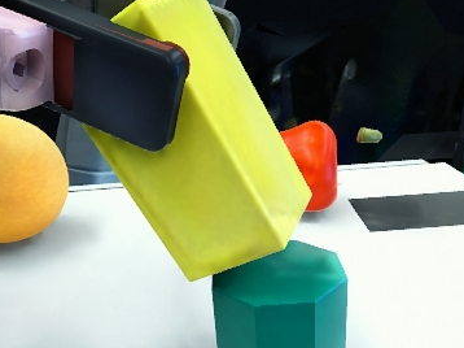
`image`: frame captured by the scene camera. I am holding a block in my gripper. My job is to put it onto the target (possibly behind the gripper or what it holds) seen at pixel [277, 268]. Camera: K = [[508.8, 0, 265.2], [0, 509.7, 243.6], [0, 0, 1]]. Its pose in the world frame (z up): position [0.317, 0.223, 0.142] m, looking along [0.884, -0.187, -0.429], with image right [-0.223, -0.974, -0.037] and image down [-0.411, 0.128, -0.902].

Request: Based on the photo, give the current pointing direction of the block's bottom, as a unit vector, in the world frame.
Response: [-0.15, -0.43, -0.89]

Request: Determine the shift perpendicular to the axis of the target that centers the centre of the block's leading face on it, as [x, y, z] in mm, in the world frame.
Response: [2.0, -6.8, 0.0]

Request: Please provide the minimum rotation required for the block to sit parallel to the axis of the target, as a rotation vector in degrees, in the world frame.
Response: [26, -9, 0]

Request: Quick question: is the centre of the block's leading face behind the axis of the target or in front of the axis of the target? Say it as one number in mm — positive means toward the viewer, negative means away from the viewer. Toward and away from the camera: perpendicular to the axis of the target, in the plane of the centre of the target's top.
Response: +3.4

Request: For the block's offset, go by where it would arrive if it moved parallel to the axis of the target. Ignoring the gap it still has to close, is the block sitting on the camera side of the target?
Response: Yes

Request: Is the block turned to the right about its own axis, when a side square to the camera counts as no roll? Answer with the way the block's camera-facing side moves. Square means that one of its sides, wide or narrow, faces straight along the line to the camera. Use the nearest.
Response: no

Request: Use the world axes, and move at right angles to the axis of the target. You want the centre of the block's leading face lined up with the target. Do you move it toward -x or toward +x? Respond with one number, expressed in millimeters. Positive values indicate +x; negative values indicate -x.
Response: +2.0

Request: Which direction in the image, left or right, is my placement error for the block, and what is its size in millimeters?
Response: Left, 6.3 mm

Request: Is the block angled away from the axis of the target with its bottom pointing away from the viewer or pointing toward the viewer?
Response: toward
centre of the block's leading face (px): (253, 237)
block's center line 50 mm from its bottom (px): (148, 64)
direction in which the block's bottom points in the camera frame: [0.49, 0.81, 0.33]
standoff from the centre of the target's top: 11.2 mm
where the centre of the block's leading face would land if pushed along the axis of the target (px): (255, 274)
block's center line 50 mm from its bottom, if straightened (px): (243, 36)
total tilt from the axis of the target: 27.3°
